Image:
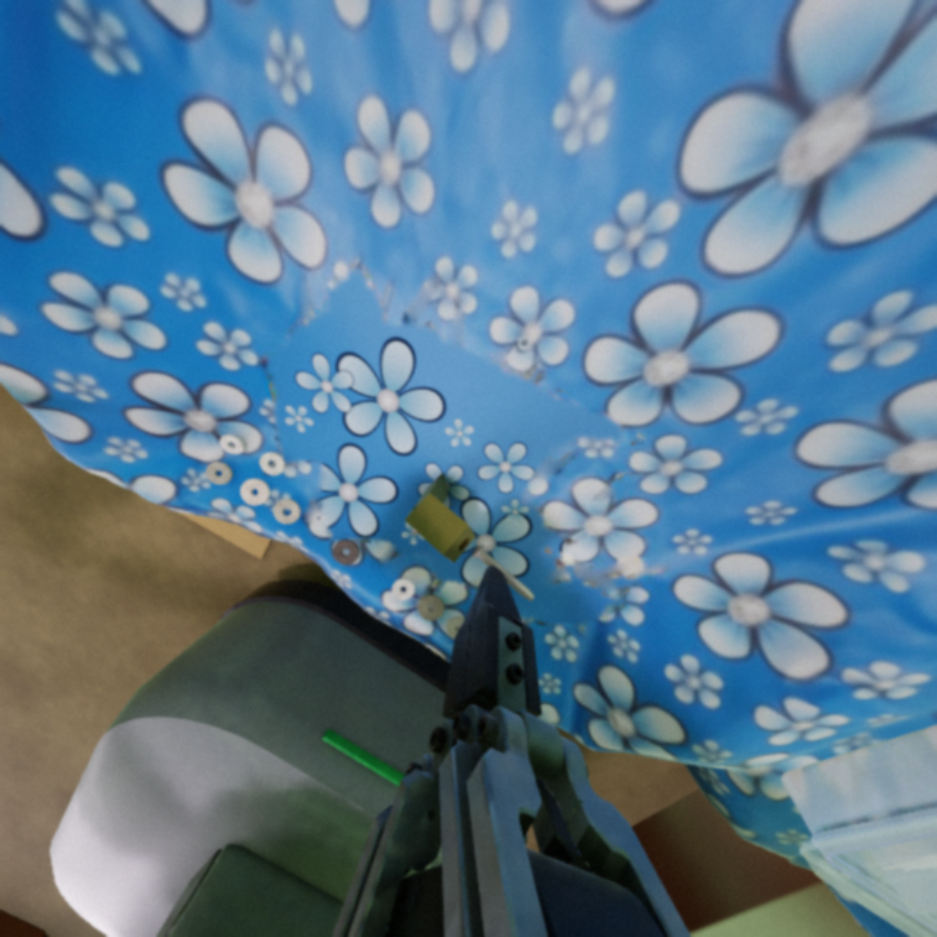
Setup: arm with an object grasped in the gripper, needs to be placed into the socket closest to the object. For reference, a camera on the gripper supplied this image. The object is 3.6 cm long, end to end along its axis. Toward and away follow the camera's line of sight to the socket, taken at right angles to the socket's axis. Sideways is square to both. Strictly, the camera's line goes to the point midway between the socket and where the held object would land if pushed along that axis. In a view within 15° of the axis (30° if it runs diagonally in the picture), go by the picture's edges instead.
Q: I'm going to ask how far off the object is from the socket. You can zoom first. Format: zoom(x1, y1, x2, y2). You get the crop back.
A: zoom(440, 490, 590, 640)
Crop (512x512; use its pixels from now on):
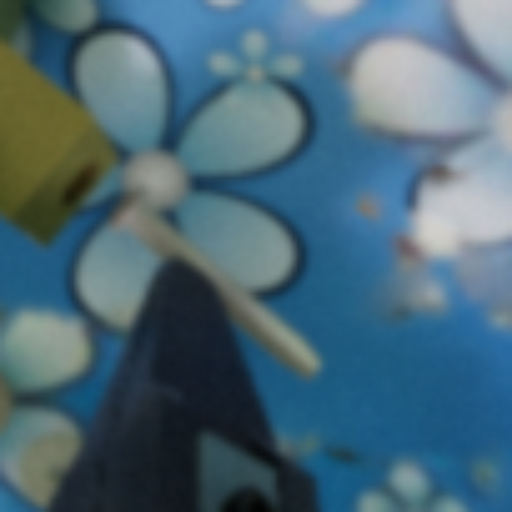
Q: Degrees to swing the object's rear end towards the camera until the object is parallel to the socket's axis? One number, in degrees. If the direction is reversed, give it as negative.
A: 16
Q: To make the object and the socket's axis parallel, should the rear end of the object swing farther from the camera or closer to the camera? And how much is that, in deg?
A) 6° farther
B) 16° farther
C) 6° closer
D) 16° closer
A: D
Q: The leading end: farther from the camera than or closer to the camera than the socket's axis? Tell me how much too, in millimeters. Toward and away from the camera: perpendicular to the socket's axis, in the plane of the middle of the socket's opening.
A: Hard to tell from this view: probably between 11 mm closer and 0 mm. I'd look again from closer, or from another side.
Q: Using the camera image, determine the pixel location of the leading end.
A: [119, 201]
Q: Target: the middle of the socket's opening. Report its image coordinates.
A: [81, 183]
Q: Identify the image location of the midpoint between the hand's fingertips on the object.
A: [185, 253]
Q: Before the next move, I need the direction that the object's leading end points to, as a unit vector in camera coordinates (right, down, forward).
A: [-0.77, -0.62, 0.16]
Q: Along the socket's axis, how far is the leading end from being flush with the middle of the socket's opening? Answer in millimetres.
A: 7 mm
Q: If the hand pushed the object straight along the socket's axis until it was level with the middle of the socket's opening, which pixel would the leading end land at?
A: [83, 170]
